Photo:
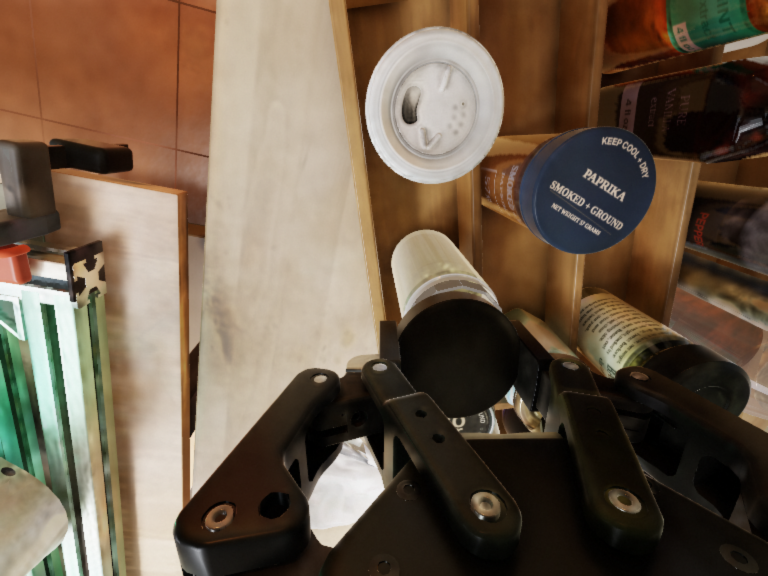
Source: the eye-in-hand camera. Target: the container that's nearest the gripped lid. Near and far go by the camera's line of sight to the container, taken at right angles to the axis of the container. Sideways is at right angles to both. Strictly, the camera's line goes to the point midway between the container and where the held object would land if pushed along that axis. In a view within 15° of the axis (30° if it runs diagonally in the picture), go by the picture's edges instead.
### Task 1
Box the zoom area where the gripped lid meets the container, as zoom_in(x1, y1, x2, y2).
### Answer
zoom_in(350, 210, 580, 440)
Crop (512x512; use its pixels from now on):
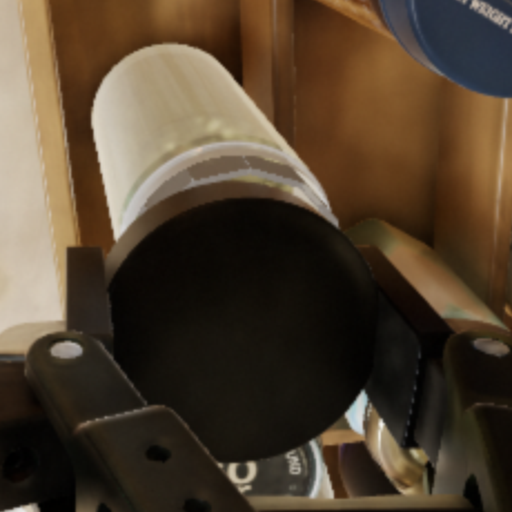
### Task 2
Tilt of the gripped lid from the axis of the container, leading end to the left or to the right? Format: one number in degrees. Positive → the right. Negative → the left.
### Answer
-3
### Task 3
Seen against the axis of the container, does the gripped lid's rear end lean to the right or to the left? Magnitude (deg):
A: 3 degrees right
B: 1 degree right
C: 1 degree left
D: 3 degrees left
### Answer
A
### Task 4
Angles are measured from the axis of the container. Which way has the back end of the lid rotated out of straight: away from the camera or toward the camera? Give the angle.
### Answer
Toward the camera, 8°
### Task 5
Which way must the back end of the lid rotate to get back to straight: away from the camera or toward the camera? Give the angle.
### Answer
Away from the camera, 8°
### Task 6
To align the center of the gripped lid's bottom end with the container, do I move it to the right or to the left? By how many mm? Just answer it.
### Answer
5.4 mm right
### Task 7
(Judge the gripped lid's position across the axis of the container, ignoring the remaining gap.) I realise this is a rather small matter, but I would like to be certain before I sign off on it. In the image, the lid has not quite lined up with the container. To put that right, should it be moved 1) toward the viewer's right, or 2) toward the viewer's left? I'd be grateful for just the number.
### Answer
1
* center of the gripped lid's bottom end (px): (225, 309)
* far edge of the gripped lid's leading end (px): (274, 418)
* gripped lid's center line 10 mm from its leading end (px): (237, 331)
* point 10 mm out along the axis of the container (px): (248, 292)
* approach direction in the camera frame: [-0.04, -0.38, 0.93]
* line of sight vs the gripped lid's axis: 26 degrees
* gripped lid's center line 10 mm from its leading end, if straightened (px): (237, 339)
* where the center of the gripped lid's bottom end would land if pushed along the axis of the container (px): (209, 269)
